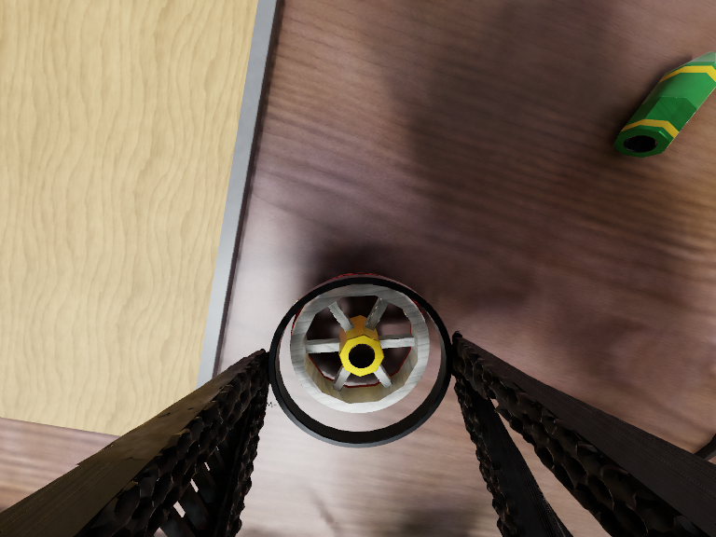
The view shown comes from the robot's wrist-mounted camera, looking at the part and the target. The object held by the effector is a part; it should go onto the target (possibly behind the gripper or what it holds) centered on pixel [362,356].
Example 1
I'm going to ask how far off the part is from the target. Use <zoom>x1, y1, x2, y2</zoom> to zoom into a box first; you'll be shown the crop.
<zoom>170, 237, 470, 537</zoom>
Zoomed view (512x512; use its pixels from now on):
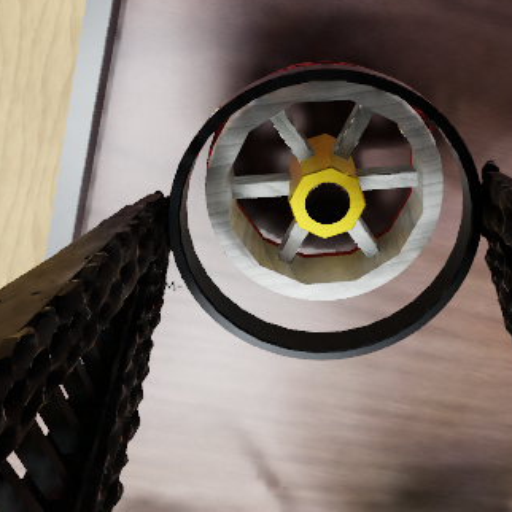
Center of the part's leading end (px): x=326, y=209
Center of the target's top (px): x=328, y=204
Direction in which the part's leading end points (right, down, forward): [-0.04, -0.16, 0.99]
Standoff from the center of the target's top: 7 mm
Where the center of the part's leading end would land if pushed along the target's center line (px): x=324, y=195
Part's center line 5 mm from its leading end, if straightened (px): x=328, y=221

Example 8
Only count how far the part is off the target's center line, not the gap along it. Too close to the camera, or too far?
Too close.
